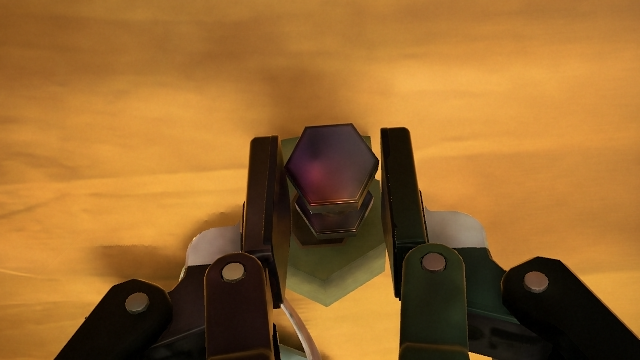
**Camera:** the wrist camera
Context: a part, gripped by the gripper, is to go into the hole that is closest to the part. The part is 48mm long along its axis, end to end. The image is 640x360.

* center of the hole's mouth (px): [320, 214]
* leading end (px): [334, 206]
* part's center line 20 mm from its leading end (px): [333, 190]
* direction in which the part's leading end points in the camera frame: [0.04, 0.25, 0.97]
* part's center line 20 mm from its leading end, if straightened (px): [332, 170]
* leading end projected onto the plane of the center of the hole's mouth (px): [335, 212]
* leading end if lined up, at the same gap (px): [320, 208]
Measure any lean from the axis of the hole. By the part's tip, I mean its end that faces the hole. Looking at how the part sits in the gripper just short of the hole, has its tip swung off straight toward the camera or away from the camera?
Its tip has swung 18° away from the camera.
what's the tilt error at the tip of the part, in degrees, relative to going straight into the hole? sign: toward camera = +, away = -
-18°
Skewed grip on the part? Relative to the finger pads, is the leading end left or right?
left
